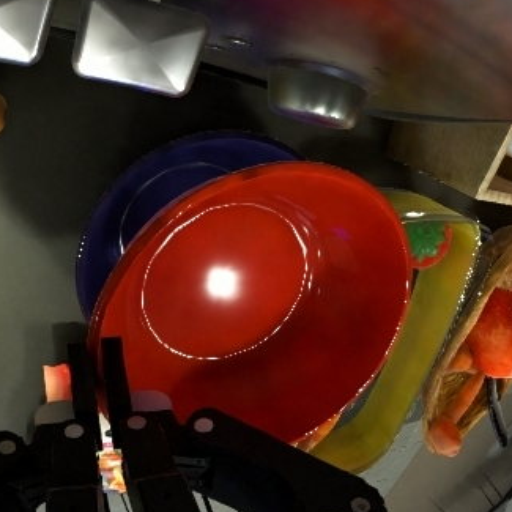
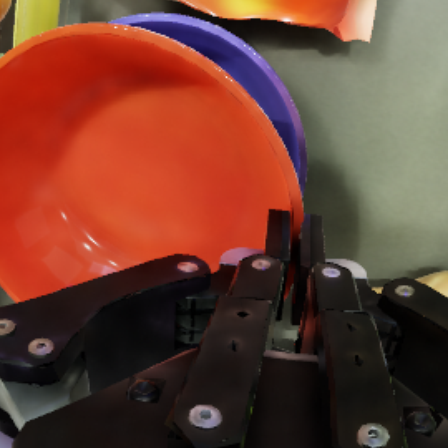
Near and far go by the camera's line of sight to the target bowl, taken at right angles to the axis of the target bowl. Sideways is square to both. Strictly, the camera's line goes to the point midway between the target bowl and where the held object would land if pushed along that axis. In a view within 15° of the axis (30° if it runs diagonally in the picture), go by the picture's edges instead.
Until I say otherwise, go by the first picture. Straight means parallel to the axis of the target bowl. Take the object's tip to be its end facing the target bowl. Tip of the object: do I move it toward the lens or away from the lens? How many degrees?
Toward the lens, 2°
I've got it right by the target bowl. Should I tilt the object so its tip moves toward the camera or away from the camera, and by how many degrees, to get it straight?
Tip toward the camera, 2°
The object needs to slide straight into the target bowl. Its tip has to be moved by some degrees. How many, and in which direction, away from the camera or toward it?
2 degrees, toward the camera.
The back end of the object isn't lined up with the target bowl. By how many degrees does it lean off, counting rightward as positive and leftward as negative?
+2°
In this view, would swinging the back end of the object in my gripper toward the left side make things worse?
No
